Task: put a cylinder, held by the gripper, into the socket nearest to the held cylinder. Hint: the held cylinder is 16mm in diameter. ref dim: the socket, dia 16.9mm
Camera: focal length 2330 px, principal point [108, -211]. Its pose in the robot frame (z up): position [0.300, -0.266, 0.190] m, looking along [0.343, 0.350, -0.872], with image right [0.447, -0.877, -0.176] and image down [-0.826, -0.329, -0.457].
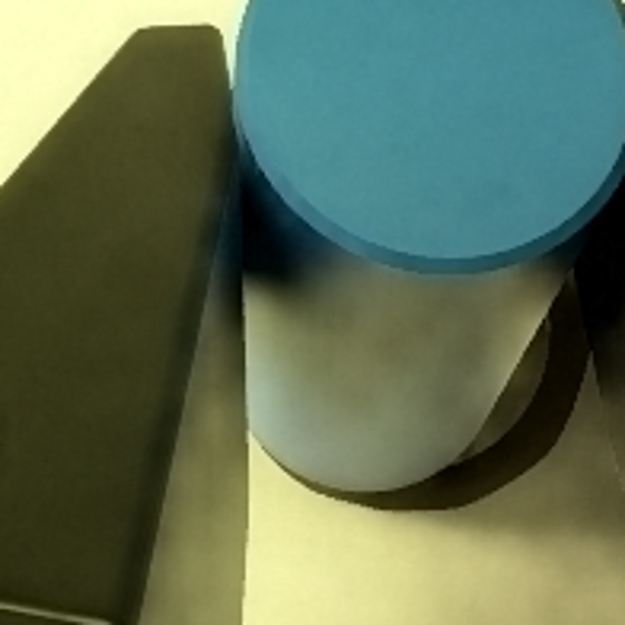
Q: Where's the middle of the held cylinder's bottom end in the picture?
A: [359, 350]
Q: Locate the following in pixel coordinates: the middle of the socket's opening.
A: [403, 325]
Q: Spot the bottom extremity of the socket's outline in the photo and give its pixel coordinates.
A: [412, 473]
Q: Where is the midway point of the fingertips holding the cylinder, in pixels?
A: [356, 122]
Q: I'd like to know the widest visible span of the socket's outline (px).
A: 292
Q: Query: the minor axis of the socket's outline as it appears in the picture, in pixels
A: 282
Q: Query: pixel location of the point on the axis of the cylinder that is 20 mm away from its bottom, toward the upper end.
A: [385, 261]
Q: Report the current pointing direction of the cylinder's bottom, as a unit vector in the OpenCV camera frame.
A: [0.03, 0.44, 0.90]
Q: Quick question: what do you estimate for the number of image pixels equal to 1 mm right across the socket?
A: 16.9
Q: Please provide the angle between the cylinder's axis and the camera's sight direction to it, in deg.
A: 13
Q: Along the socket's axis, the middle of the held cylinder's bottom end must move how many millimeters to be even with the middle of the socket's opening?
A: Hard to tell from nearly end-on: probably 0 to 7 mm. A side view would settle it.
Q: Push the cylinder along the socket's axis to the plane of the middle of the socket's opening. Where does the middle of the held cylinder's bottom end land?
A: [364, 363]
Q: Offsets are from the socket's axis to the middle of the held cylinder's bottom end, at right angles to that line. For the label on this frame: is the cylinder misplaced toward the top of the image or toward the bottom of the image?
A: Bottom
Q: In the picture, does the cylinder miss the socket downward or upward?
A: It misses downward in the picture.
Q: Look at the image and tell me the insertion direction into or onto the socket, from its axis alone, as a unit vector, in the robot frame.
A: [0.00, 0.00, -1.00]
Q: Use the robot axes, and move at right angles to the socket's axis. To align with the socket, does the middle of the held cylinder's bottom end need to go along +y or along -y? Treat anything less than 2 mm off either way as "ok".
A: ok
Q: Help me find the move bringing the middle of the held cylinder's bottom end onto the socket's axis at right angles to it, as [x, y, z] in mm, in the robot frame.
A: [3.1, -1.2, 0.0]
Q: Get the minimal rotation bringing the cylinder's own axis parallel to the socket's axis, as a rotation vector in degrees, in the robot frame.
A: [-8, -2, 0]
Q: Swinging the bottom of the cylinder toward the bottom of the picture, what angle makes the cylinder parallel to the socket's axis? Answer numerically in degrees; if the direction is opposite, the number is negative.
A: +1
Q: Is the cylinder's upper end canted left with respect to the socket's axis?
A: no
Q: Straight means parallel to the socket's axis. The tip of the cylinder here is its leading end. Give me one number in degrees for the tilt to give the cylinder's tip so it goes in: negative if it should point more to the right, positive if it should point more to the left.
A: -8°
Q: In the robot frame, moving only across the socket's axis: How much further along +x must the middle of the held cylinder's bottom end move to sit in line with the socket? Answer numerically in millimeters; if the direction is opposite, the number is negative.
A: +3.1
